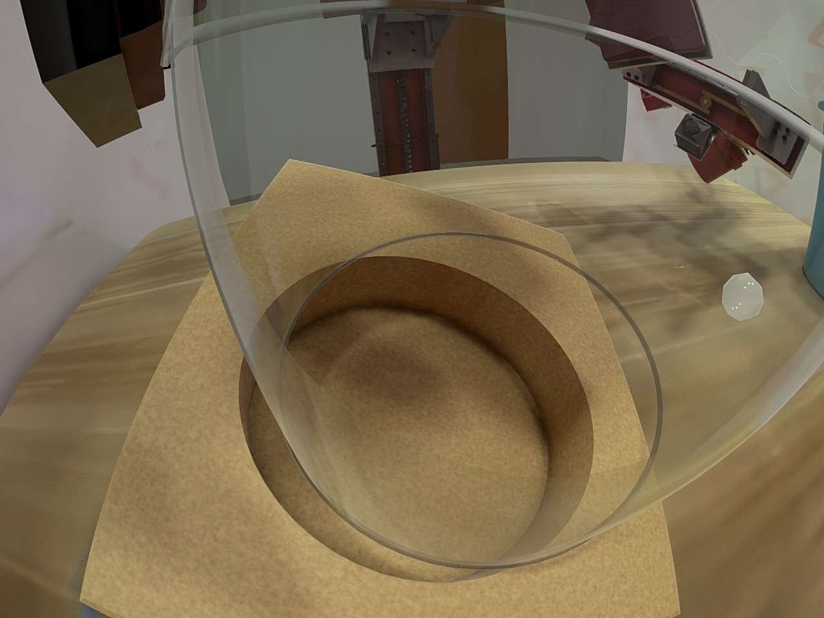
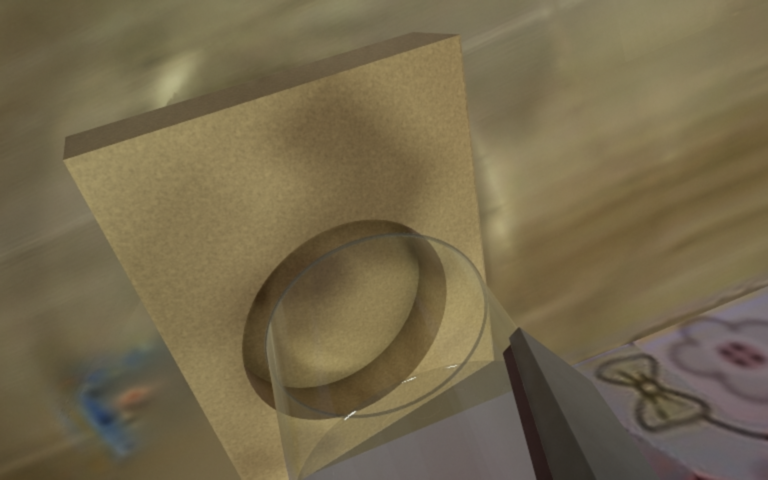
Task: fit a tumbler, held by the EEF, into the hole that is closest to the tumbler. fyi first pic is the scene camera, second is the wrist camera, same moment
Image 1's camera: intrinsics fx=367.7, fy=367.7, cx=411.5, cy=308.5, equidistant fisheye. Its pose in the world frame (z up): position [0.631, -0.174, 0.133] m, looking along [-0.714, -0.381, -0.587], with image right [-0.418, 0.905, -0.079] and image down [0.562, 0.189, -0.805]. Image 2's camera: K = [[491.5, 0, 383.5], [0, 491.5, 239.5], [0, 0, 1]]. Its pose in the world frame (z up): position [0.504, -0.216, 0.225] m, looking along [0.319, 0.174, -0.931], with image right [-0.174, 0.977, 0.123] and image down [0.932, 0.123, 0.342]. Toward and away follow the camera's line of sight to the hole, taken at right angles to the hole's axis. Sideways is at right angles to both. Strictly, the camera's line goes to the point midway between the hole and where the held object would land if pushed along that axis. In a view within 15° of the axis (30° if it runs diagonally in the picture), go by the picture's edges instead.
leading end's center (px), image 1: [482, 354]
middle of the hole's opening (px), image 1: [439, 382]
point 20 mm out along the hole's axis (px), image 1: [480, 315]
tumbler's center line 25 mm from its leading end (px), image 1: [513, 242]
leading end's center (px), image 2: [381, 333]
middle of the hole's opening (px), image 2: [355, 325]
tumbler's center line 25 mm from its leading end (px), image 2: [405, 389]
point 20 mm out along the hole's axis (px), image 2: [384, 358]
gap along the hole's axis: 10.2 mm
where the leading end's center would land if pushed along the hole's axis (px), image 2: [367, 318]
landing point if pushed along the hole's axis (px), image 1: [461, 384]

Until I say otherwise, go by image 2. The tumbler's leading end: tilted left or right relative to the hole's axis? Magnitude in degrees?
right, 14°

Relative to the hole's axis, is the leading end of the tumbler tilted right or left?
right

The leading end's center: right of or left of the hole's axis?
right

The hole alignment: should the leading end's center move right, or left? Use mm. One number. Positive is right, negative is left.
-4.6

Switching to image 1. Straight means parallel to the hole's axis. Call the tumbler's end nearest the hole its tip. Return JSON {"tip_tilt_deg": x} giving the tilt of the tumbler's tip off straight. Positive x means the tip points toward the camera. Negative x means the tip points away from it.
{"tip_tilt_deg": -9}

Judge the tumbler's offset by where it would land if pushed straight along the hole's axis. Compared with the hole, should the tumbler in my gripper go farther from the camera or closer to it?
It should go closer to the camera.
